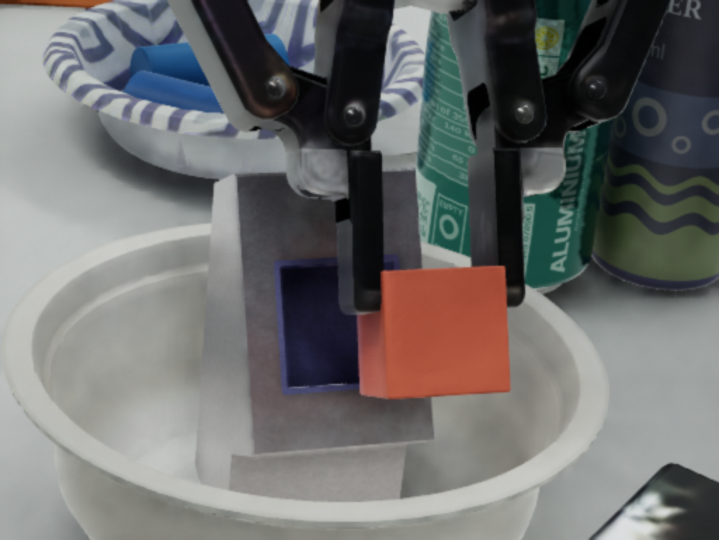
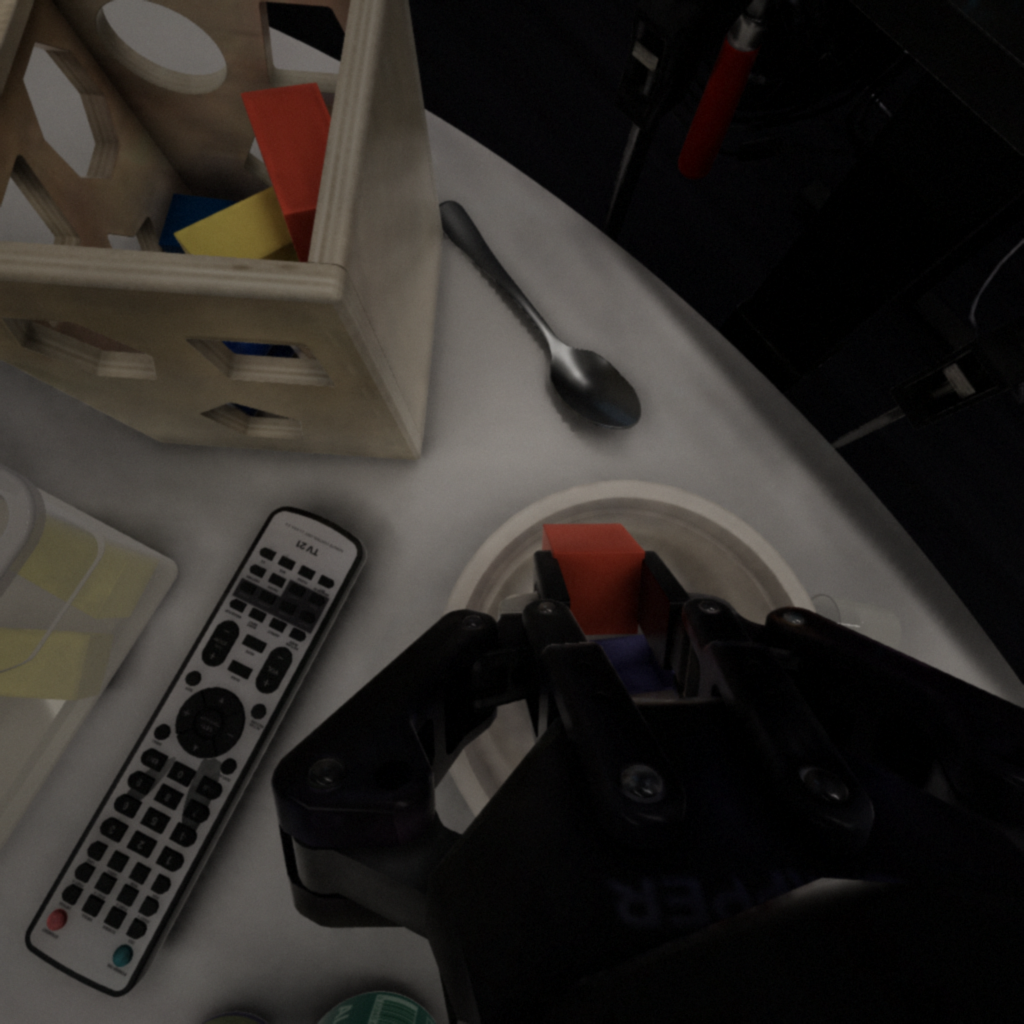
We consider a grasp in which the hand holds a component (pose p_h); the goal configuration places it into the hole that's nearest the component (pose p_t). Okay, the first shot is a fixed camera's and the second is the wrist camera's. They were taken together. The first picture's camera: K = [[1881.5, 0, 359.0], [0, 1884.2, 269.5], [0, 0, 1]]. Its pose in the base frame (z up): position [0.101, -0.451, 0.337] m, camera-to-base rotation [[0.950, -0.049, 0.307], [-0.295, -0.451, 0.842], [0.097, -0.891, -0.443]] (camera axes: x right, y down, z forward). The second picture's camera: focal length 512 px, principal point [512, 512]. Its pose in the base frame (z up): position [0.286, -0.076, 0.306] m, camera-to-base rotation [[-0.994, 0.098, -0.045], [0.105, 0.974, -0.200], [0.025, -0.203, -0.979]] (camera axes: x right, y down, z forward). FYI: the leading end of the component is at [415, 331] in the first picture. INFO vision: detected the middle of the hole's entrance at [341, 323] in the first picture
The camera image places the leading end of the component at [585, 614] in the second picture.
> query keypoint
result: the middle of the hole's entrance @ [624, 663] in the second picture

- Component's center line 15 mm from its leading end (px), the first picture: [431, 333]
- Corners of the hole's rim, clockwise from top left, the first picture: [279, 265], [393, 260], [401, 380], [287, 388]
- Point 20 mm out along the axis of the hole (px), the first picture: [365, 320]
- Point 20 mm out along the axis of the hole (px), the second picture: [623, 615]
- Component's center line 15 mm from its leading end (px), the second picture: [587, 575]
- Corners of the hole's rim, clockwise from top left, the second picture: [574, 644], [650, 635], [681, 685], [592, 695]
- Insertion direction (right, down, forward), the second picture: [0.08, 0.94, 0.32]
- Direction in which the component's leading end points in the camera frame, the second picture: [-0.01, 0.96, 0.27]
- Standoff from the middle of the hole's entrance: 19.8 mm
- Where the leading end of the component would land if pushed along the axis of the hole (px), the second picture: [587, 661]
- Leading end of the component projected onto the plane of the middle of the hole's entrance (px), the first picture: [390, 334]

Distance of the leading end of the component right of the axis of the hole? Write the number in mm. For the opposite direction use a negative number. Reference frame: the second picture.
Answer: -13.2

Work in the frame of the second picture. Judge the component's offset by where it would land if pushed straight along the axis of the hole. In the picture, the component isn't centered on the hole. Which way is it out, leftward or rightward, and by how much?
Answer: Leftward, 13.2 mm

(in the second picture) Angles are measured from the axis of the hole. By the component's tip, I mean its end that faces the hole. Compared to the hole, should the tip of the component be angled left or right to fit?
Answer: Right.

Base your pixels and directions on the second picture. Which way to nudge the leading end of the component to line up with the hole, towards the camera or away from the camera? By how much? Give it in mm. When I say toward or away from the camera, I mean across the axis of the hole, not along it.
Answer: 0.4 mm towards

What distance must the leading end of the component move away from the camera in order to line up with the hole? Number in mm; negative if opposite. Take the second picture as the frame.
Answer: -0.4

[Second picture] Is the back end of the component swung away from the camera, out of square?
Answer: Yes

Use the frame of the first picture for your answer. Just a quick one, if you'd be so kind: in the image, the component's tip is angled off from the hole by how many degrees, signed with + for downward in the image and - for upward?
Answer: -3°
